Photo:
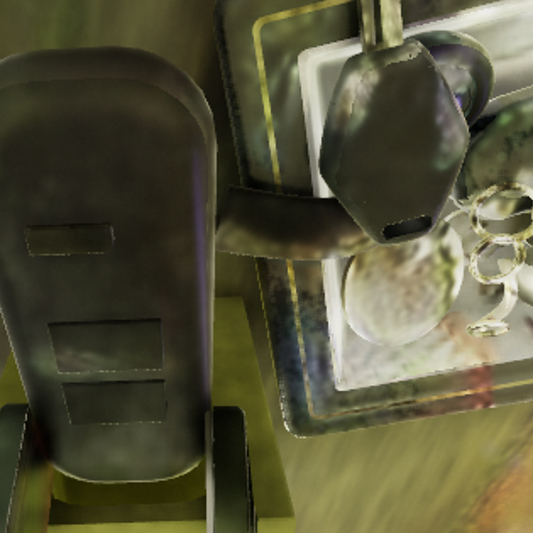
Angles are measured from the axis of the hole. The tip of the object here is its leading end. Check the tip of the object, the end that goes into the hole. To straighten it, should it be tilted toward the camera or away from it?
Toward the camera
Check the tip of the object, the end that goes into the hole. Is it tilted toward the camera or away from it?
Away from it
